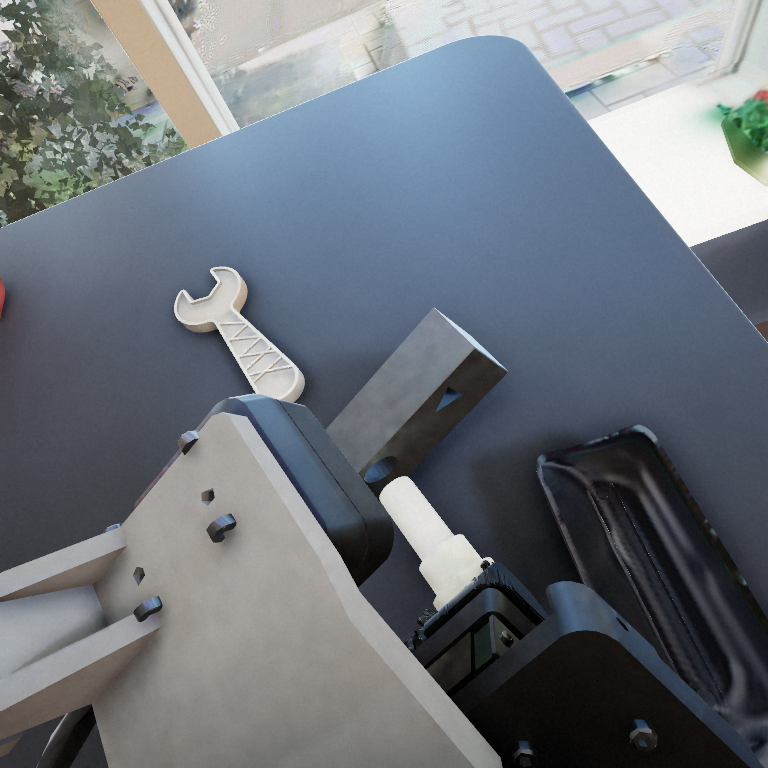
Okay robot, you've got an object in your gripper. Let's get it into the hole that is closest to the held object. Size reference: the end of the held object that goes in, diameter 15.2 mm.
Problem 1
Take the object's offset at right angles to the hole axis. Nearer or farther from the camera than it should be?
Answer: nearer

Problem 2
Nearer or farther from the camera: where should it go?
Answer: farther

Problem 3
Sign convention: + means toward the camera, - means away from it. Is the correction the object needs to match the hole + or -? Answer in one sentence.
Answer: The correction is -.
